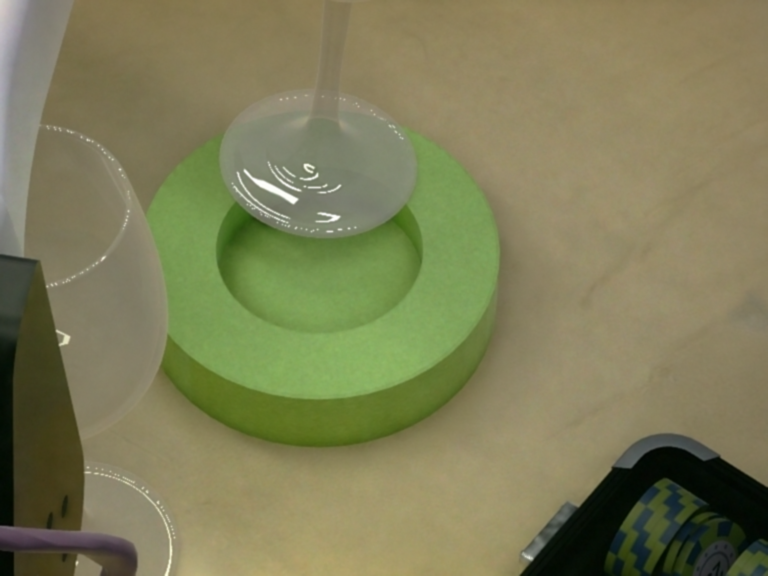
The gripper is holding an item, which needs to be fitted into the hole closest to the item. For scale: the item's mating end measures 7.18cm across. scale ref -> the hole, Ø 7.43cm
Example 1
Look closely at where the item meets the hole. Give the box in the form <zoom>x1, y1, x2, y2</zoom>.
<zoom>120, 0, 580, 460</zoom>
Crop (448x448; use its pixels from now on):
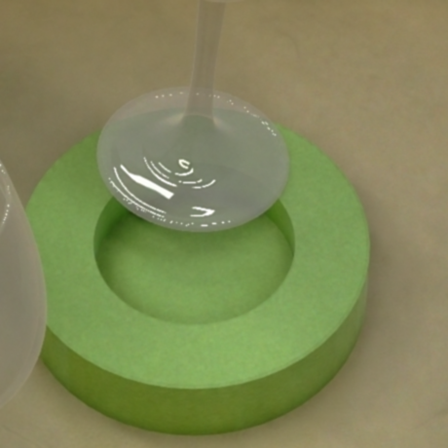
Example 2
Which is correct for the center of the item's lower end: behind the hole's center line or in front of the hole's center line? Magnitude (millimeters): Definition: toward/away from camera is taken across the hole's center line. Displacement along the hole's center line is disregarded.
33.4 mm behind
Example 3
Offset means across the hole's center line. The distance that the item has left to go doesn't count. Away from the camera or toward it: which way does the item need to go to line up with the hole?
toward
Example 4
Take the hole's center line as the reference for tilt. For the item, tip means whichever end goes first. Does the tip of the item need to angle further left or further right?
Further right
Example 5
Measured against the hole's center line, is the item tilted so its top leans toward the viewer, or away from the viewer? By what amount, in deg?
5° away
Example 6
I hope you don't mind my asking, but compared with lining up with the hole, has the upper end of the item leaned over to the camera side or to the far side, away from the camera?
Far side
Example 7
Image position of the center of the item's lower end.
x=193, y=161
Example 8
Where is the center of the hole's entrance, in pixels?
x=194, y=242
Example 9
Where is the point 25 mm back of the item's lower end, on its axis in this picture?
x=198, y=115
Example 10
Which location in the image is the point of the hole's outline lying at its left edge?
x=93, y=243
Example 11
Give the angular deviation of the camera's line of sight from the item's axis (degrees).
43
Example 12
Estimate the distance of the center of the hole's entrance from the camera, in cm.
109.6 cm
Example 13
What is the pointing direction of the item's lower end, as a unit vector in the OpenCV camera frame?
[-0.10, 0.65, 0.75]
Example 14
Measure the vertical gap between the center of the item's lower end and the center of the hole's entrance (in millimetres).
5.2
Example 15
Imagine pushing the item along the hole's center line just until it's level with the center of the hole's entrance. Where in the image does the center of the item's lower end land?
x=193, y=170
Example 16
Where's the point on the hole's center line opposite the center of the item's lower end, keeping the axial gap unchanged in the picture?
x=194, y=233
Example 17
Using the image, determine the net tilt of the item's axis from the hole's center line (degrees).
7
